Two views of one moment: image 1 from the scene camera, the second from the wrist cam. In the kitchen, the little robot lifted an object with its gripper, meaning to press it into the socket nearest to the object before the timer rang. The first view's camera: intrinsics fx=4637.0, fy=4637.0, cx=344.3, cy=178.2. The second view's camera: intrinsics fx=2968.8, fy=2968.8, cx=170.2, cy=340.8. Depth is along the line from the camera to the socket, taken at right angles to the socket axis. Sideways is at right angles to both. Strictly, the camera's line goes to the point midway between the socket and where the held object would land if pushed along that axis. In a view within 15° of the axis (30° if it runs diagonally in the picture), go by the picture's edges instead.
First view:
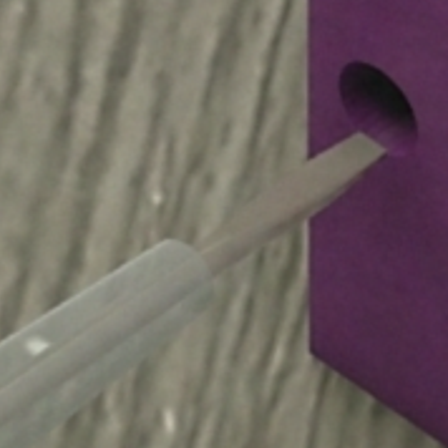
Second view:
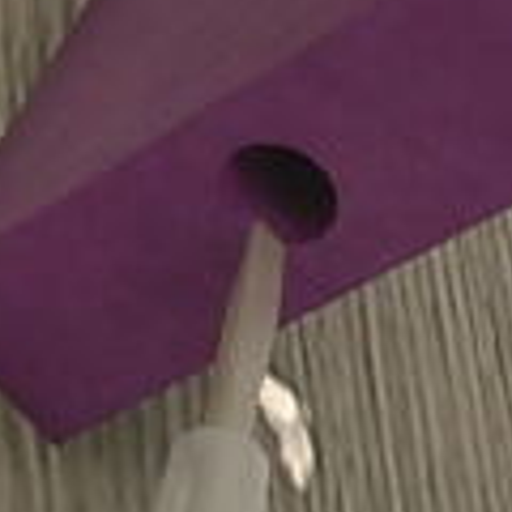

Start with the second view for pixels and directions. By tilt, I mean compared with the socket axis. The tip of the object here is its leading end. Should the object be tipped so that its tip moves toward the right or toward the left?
Its tip should move toward the right.

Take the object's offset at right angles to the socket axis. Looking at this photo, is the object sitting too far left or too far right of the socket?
It's sitting too far right.

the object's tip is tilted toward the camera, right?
no

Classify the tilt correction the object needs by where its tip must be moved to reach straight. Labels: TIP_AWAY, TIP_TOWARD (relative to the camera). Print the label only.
TIP_TOWARD

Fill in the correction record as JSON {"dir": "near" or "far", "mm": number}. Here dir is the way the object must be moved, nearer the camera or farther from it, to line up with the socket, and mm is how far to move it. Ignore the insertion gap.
{"dir": "near", "mm": 2}
